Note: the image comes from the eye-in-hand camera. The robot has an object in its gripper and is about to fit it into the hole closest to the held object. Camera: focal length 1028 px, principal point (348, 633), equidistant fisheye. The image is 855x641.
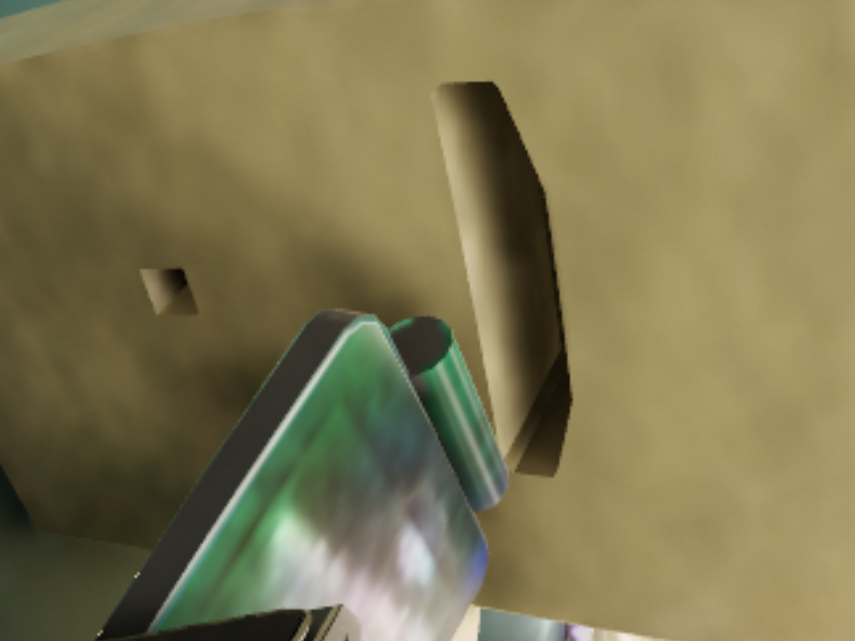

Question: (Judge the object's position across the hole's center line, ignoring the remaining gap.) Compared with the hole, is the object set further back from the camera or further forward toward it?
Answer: Further back
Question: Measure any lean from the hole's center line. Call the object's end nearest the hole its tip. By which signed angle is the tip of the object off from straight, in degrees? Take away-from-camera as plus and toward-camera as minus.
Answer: -18°
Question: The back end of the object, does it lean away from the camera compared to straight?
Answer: Yes
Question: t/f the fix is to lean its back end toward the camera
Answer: true
